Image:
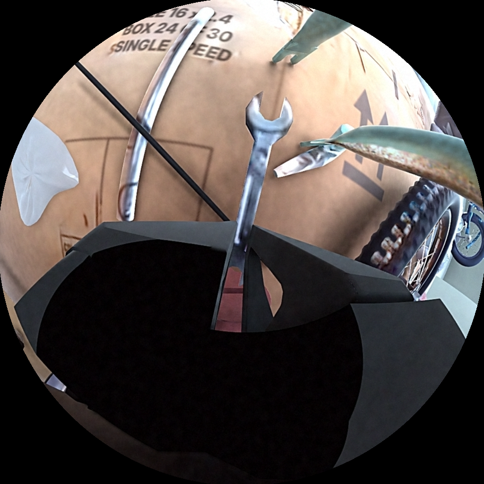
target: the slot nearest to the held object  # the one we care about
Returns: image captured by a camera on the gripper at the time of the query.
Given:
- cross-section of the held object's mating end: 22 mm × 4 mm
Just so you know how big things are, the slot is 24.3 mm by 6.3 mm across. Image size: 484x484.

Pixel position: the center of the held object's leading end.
(230, 284)
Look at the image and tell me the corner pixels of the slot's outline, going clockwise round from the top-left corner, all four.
(211, 287), (245, 288), (247, 293), (212, 293)
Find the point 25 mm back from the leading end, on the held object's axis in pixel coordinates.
(238, 250)
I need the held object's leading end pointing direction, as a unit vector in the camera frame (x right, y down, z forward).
[-0.21, 0.89, 0.41]
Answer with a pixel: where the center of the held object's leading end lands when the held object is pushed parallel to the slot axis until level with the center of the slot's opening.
(228, 293)
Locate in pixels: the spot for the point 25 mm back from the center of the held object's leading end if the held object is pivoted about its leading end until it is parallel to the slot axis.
(237, 248)
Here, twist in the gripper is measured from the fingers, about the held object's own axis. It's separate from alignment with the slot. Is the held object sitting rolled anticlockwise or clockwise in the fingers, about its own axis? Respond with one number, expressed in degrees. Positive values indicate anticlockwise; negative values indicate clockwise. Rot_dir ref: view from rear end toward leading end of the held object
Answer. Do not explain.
1
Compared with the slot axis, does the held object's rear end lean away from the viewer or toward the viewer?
Toward
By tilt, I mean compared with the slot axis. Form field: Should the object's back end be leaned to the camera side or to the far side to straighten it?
The back end should be leaned 6° to the far side.
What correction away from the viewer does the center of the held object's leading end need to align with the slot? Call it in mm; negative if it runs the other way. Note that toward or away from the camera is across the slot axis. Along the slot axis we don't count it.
3.4
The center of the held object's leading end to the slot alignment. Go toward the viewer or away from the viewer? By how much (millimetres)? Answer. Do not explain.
3.4 mm away
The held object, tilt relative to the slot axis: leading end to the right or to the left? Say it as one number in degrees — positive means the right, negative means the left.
-1
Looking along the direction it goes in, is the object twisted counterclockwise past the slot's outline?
No.
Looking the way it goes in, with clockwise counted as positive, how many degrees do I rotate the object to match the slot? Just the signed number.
-13
